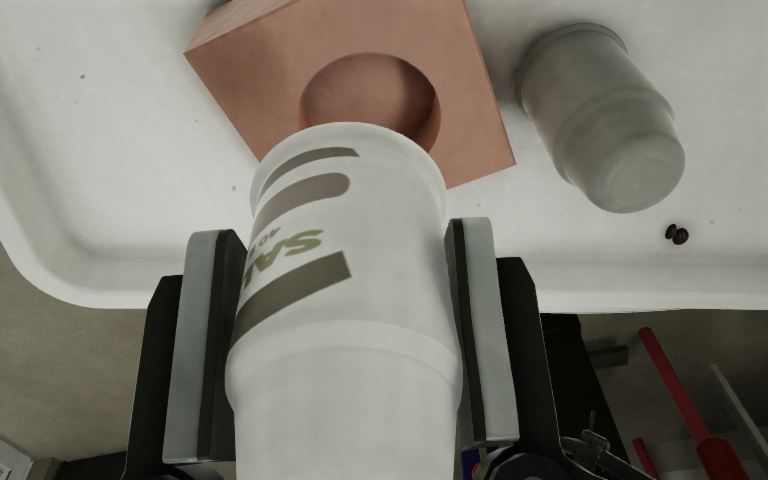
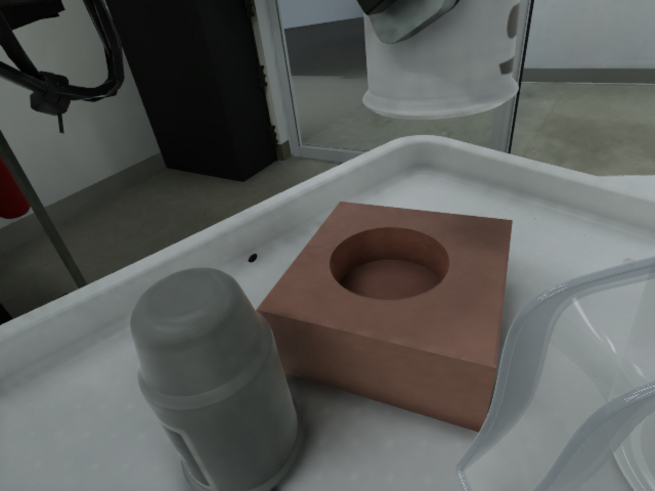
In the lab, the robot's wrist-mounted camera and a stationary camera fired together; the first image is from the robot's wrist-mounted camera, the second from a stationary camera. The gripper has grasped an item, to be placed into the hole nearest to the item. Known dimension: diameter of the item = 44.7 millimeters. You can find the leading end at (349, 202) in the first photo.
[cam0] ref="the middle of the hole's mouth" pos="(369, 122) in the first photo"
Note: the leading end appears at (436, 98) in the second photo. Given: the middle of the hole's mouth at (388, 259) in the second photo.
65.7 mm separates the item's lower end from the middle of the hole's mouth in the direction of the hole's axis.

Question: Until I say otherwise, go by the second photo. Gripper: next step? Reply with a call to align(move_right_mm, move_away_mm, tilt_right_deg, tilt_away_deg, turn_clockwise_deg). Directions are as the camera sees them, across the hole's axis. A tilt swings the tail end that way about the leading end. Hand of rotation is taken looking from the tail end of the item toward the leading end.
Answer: align(-16.5, 5.4, 1, -1, 0)
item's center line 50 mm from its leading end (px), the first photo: (347, 395)
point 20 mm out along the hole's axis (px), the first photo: (370, 154)
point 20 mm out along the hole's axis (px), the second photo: (386, 218)
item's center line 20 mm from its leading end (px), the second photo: (438, 24)
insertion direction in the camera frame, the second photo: [0.11, 0.82, 0.57]
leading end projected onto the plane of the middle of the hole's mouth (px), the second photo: (429, 267)
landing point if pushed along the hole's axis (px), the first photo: (351, 77)

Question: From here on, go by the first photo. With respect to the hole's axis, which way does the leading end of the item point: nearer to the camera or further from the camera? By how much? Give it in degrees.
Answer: nearer, 2 degrees

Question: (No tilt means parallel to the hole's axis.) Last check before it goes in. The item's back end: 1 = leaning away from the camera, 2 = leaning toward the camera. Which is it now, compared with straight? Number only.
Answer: 1
